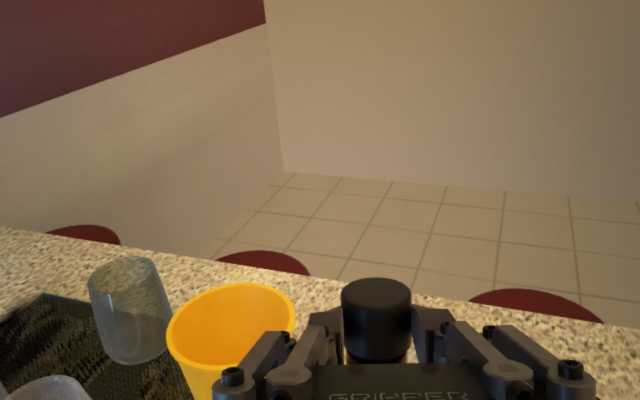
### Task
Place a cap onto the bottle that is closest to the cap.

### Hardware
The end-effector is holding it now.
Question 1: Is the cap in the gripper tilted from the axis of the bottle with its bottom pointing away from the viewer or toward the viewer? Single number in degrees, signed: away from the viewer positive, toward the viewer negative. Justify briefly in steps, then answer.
If it were straight, the cap would be seen about 47° from end-on
It's seen about 58° from end-on
Its tail end leans 58 - 47 = 11° away from the viewer, so its bottom points toward the viewer
Answer: -11
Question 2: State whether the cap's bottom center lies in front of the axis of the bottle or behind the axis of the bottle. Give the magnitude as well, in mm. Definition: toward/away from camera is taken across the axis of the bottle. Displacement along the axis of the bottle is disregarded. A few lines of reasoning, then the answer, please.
Bottom at (376, 339), bottle at (376, 343)
Gap along the axis ≈ 4.2 mm
Pushed straight on, it lands at (377, 346)
Its miss has a component of 3.1 px toward the viewer
Scale that way ≈ 1.57 px/mm
Offset = 3.1 / 1.57 = 2.0 mm
Answer: 2.0 mm in front
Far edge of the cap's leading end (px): (376, 322)
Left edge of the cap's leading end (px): (342, 339)
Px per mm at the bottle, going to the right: 2.2
